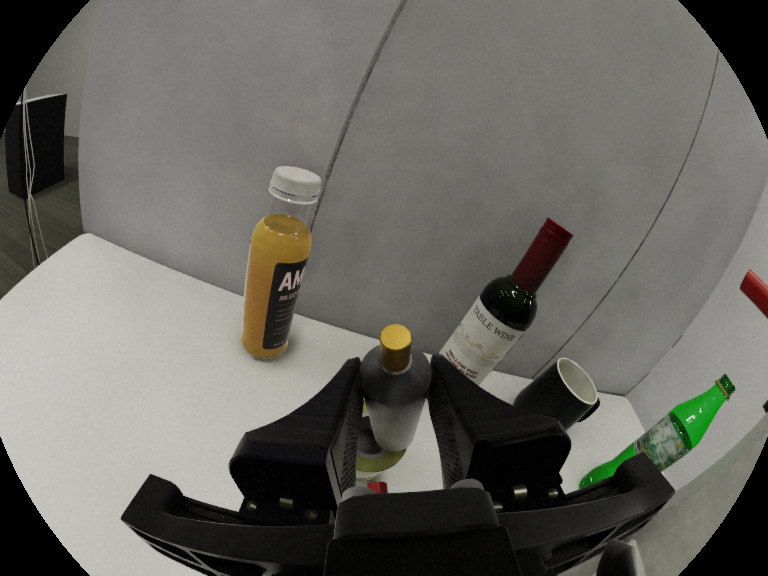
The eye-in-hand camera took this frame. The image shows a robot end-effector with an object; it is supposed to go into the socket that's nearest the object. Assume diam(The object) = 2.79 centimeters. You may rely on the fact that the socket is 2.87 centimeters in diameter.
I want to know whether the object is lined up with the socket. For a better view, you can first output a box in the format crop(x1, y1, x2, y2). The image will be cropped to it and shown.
crop(310, 350, 480, 520)
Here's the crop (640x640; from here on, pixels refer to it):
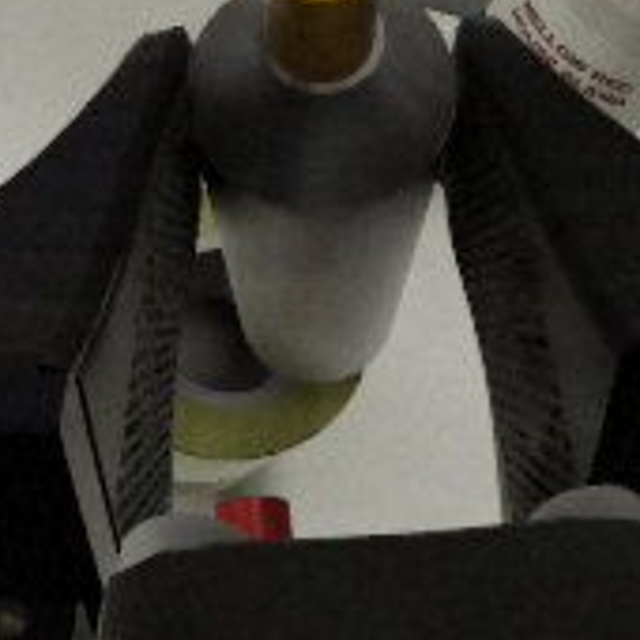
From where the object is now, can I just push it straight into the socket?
No. Swing the object's tail end 12° to the right, pivoting on its leading end. Shift the object 15.5 mm to the left and 1.1 mm toward the bottom of the picture. Then slide it straight in.
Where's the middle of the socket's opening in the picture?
(229, 319)
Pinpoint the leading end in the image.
(317, 311)
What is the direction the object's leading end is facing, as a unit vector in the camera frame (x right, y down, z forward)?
[0.03, 0.68, 0.73]
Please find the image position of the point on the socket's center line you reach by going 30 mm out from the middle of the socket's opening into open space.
(255, 279)
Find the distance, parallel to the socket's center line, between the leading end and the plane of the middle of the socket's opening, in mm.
Unclear at this size: probably 0 to 14 mm. A closer look would settle it.
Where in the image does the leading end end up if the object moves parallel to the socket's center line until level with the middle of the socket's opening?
(311, 317)
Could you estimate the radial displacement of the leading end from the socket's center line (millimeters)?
15.6 mm
